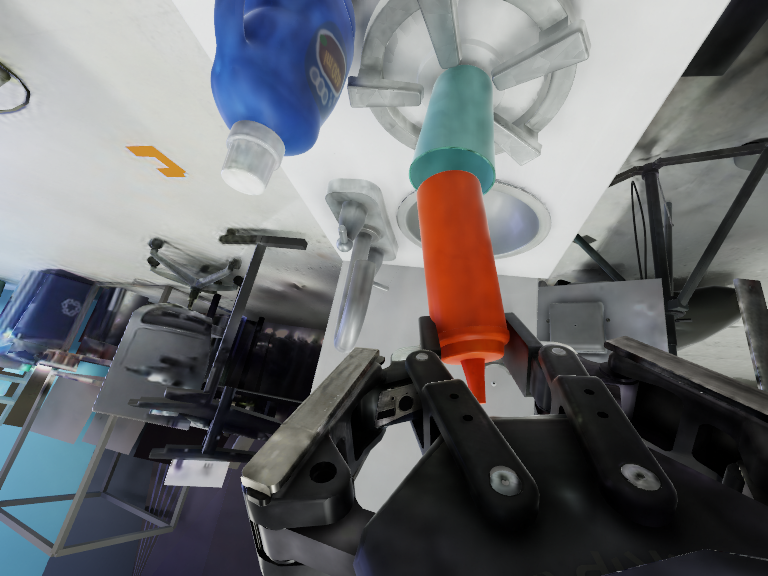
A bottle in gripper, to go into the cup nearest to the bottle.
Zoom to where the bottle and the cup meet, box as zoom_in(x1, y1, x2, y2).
zoom_in(310, 120, 640, 450)
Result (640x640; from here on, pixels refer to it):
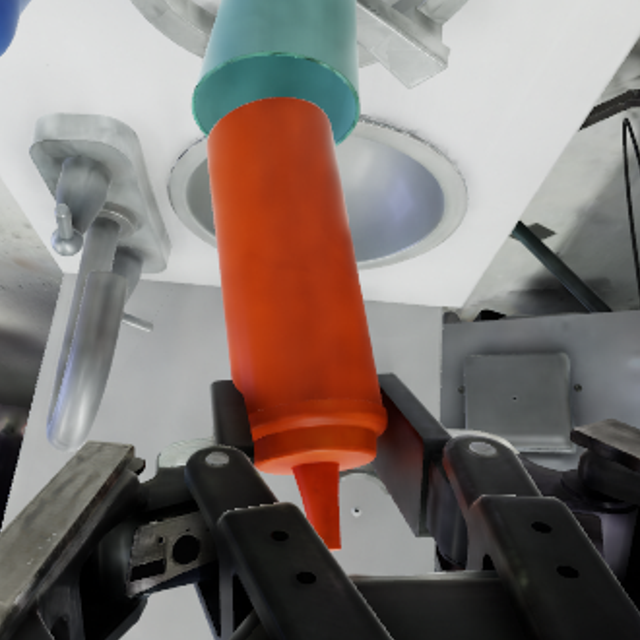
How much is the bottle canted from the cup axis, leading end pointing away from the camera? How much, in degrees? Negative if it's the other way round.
+3
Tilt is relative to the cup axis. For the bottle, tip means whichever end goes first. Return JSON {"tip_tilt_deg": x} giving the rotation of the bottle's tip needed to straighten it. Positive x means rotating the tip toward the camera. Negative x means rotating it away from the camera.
{"tip_tilt_deg": 3}
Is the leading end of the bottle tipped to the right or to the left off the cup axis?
Left
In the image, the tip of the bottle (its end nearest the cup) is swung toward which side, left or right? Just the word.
left
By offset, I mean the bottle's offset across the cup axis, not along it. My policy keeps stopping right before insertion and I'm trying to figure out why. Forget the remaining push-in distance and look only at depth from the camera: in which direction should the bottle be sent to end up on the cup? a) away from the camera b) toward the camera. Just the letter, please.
a
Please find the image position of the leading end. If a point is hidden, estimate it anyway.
(267, 138)
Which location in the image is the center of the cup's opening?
(273, 113)
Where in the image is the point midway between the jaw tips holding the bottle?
(301, 412)
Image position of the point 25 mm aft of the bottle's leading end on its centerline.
(278, 213)
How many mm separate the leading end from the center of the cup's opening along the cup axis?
11.0 mm
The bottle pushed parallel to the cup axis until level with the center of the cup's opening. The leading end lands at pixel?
(272, 106)
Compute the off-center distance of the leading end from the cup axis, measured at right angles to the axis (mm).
3.0
